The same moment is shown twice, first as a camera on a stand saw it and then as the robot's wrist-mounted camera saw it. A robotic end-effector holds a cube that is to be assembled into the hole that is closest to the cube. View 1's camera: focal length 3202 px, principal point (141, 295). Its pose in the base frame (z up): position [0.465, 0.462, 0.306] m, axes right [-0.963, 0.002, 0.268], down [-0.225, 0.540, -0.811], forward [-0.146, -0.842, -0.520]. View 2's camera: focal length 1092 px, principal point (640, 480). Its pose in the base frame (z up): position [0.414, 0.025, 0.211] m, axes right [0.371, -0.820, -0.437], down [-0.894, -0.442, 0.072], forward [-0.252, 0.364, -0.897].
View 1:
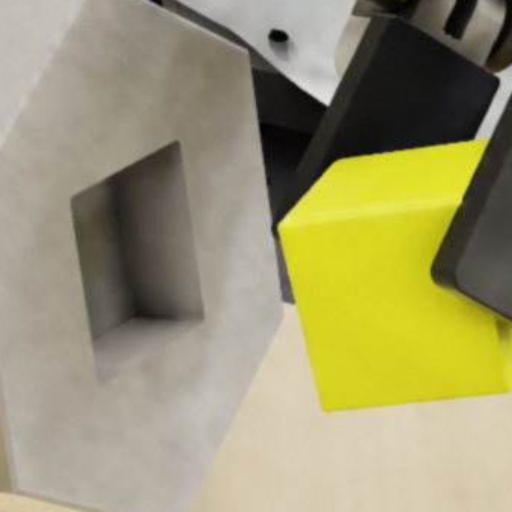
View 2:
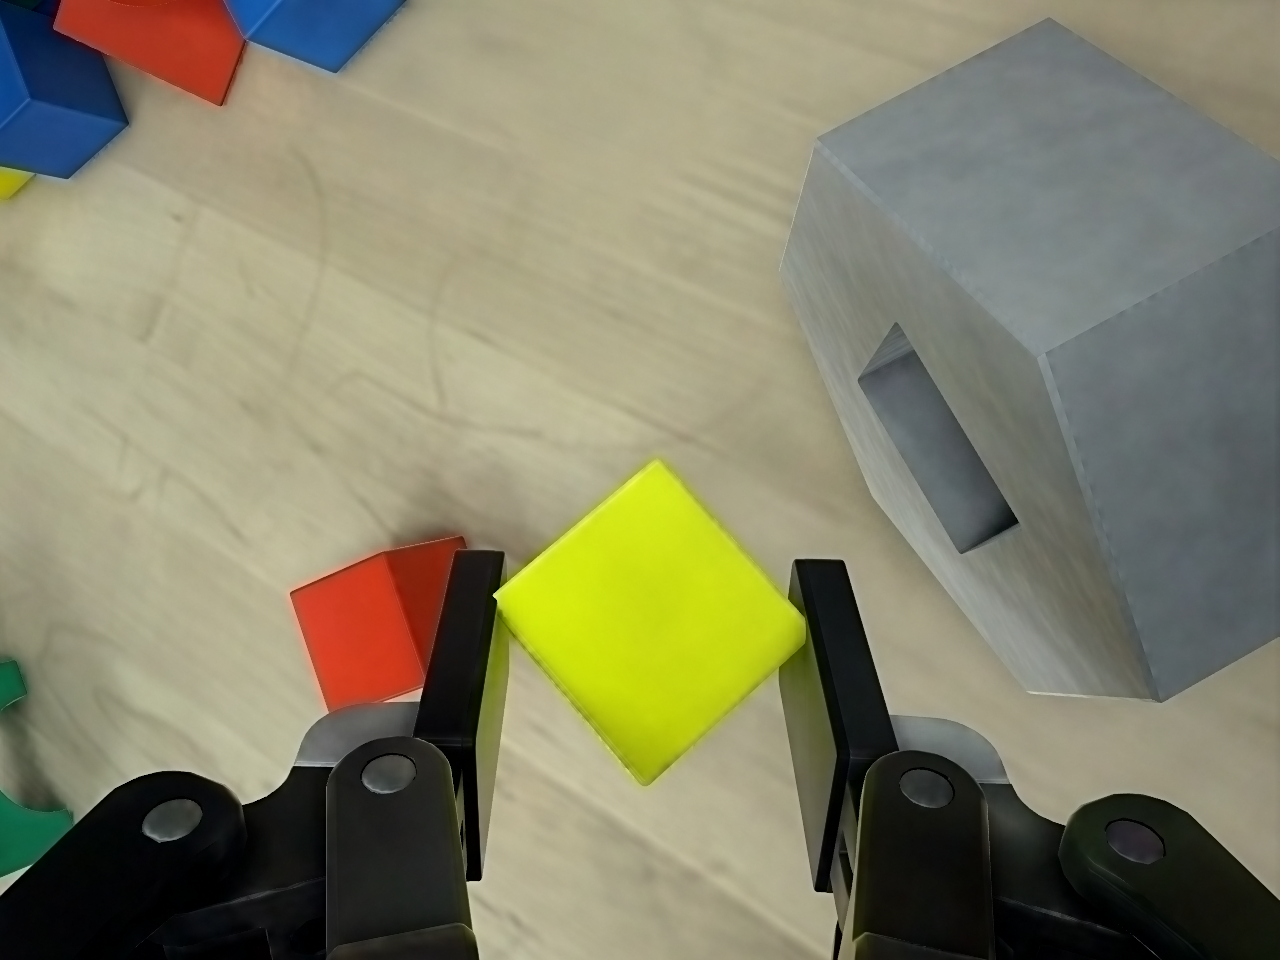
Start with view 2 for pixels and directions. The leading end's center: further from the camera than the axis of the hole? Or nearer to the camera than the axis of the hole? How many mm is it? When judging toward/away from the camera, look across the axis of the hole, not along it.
Further, 2.1 mm
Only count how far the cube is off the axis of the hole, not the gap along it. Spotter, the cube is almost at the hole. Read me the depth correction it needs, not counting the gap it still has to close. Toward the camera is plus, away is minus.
+2.1 mm
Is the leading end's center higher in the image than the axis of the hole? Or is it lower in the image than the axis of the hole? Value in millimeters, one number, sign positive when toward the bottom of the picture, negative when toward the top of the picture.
0.4
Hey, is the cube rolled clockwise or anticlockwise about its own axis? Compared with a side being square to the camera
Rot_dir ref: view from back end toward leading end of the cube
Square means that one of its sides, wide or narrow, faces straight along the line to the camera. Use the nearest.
Anticlockwise
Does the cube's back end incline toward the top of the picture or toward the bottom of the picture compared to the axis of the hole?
Down
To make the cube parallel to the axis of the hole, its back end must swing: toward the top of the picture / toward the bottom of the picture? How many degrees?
Up, 12 degrees
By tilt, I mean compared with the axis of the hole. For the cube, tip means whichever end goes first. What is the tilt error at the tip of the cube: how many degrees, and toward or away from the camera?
6° away from the camera
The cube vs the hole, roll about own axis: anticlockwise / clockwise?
Anticlockwise
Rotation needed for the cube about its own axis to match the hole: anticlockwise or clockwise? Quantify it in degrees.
Clockwise, 2 degrees
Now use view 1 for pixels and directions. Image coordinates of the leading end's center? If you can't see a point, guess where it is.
(327, 284)
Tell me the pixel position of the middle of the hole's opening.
(139, 261)
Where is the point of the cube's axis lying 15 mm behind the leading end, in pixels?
(424, 272)
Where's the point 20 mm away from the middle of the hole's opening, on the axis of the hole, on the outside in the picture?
(251, 267)
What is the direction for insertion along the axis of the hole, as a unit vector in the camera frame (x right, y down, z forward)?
[-0.83, -0.05, 0.55]
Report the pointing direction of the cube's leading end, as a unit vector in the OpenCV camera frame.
[-0.91, 0.11, 0.39]
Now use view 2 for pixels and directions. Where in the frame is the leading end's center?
(724, 561)
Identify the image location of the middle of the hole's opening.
(930, 447)
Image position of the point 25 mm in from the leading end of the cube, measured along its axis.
(587, 681)
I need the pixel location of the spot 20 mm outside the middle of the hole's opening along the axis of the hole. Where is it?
(805, 515)
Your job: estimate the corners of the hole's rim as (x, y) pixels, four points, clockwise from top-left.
(896, 320), (1024, 530), (959, 555), (856, 380)
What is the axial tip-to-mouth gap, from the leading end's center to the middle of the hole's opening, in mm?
32.6 mm
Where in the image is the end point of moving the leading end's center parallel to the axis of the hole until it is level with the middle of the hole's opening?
(928, 451)
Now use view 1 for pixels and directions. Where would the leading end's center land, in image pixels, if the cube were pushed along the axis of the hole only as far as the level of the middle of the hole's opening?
(142, 274)
